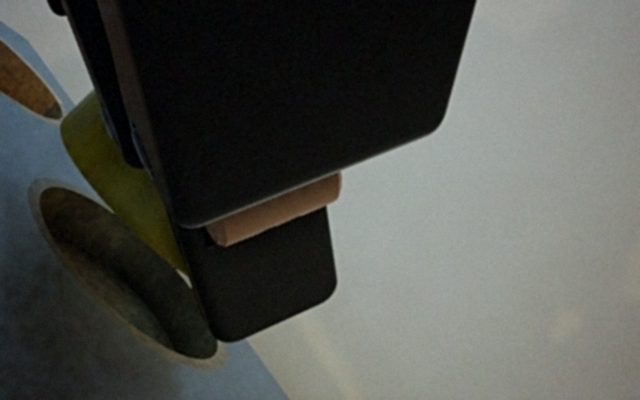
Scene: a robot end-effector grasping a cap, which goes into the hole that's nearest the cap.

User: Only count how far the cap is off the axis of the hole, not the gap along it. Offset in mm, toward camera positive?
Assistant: 7.5 mm
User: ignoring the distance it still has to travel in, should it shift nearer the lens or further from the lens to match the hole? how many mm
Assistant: further from the lens, 7.5 mm
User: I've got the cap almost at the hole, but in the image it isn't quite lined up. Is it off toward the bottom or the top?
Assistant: top
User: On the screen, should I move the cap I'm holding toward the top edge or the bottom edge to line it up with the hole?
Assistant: bottom
